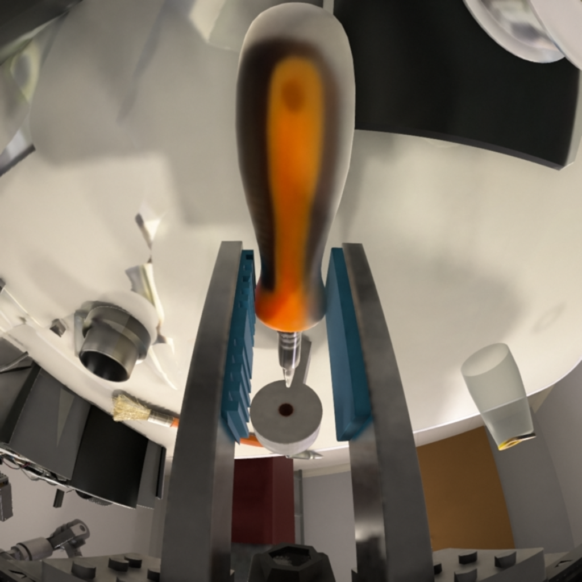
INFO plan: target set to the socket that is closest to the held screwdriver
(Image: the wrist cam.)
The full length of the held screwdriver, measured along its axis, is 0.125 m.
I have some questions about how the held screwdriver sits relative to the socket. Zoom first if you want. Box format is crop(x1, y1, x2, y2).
crop(220, 340, 340, 460)
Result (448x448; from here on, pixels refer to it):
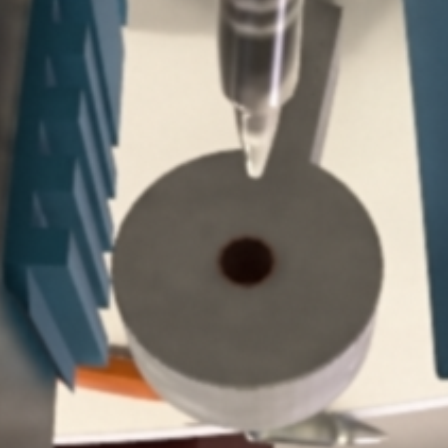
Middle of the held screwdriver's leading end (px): (255, 171)
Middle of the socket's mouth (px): (246, 261)
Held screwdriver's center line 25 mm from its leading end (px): (258, 30)
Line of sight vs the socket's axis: 25 degrees
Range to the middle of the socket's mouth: 16.2 cm
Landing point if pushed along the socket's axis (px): (260, 295)
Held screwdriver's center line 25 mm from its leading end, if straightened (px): (250, 39)
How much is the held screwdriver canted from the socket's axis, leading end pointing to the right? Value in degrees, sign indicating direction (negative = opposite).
-2
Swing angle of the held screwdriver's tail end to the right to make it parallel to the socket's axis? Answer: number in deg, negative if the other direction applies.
-2
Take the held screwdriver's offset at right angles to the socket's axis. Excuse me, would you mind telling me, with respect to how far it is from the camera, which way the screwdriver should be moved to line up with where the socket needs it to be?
Farther from the camera
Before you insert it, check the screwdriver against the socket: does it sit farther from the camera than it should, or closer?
Closer
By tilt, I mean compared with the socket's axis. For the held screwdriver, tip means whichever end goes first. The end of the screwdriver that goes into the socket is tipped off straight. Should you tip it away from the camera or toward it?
away
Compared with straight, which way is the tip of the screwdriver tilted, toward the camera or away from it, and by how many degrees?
Toward the camera, 3°
